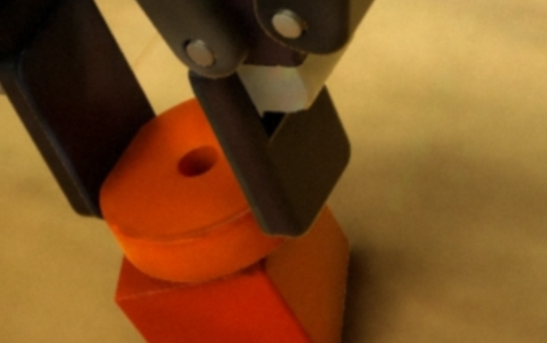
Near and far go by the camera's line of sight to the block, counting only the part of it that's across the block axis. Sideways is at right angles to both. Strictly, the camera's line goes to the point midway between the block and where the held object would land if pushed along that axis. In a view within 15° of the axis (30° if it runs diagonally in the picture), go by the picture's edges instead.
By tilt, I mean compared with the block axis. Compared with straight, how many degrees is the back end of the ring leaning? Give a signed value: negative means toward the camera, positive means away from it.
+3°
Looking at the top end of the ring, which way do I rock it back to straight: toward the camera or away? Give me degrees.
Toward the camera, 3°
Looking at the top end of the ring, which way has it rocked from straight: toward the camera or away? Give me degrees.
Away from the camera, 3°
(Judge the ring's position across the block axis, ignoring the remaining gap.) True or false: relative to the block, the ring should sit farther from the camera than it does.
True
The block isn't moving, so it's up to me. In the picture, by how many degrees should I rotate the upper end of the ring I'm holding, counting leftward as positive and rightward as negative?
4°
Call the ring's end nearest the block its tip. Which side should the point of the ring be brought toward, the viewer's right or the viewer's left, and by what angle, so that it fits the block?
The viewer's right, 4°
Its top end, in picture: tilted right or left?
right
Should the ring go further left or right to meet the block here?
left
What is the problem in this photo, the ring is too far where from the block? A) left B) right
B
